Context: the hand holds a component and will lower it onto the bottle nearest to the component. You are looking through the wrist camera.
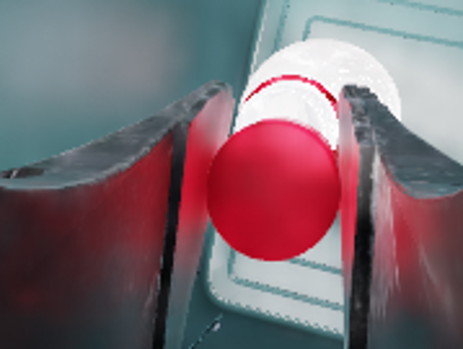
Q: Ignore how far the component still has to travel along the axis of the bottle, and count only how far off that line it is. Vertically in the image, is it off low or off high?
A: Low
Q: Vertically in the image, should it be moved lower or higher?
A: Higher
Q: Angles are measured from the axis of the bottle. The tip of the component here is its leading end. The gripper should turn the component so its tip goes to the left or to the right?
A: So the tip goes to the right.
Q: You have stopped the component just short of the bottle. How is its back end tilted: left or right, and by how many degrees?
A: Right, 7°
